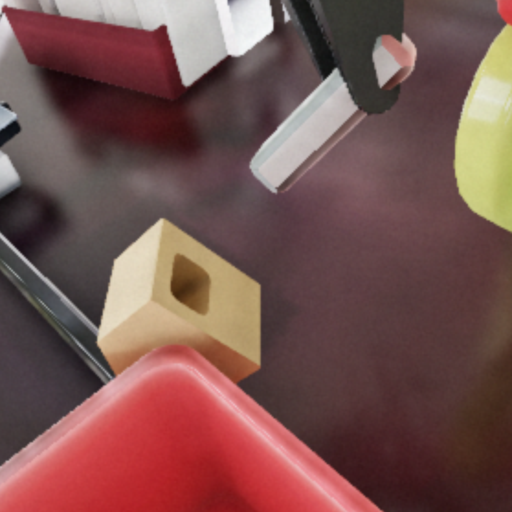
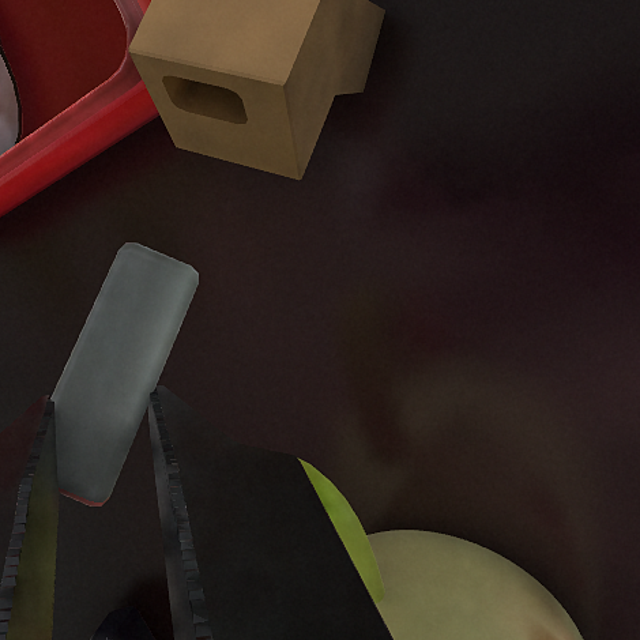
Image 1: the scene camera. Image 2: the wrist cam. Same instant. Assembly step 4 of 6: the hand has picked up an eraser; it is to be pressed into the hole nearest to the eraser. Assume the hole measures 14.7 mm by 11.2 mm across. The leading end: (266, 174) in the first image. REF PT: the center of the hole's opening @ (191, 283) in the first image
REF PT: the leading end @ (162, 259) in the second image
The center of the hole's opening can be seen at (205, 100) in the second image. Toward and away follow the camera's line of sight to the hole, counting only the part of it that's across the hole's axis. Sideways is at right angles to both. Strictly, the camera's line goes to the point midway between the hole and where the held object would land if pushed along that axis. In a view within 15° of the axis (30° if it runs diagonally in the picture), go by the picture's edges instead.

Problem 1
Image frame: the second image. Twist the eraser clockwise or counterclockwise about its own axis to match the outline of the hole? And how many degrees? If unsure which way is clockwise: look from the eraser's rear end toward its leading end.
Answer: Counterclockwise, 19.1 degrees

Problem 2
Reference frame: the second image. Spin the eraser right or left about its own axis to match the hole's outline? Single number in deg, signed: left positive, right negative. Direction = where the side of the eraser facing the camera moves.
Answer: +19.1

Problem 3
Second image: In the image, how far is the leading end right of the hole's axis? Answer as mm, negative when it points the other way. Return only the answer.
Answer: +4.0

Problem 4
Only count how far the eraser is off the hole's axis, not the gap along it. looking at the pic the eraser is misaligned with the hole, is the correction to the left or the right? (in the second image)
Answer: to the left

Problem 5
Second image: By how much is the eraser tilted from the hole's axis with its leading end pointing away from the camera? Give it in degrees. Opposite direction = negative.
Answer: +4.3

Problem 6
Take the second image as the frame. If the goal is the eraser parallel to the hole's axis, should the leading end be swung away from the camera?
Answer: No

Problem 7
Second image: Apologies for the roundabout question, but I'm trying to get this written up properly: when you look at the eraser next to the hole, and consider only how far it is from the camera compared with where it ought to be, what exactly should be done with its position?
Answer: Move it farther from the camera
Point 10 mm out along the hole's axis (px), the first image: (220, 261)
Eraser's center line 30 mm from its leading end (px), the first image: (377, 65)
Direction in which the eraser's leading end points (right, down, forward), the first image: [-0.62, 0.54, 0.57]
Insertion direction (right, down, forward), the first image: [-0.68, 0.49, 0.55]
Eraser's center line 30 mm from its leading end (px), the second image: (79, 450)
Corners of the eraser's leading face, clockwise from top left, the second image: (126, 234), (204, 267), (196, 282), (124, 252)
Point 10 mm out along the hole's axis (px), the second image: (182, 151)
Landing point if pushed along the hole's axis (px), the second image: (235, 90)
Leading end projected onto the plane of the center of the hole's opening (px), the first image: (174, 251)
